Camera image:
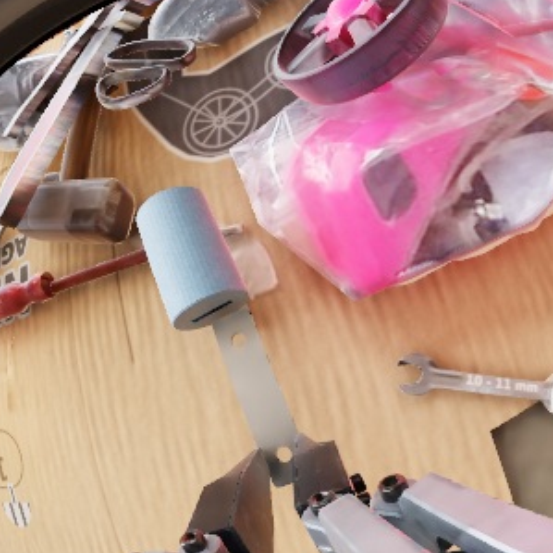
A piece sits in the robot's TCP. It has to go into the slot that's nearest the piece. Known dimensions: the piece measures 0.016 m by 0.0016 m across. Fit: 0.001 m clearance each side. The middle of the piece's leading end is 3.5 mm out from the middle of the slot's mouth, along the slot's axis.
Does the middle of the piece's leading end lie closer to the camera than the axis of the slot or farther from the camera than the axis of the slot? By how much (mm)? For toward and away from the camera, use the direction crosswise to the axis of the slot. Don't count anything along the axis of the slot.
Can't tell exactly from this view: somewhere between 5.0 mm closer and 5.0 mm farther. I'd look again from closer, or from another side.

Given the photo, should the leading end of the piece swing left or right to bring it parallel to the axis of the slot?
Left

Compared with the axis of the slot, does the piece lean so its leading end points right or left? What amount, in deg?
Right, 4°

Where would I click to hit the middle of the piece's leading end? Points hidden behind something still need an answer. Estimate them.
(229, 315)

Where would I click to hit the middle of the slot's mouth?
(211, 311)

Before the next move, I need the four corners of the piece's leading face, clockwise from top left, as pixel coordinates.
(210, 322), (247, 306), (248, 307), (212, 323)

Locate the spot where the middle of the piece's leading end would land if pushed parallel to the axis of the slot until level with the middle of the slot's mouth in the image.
(225, 307)

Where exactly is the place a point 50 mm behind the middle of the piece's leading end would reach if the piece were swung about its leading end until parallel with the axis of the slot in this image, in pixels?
(285, 433)

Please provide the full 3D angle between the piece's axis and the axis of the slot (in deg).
5°
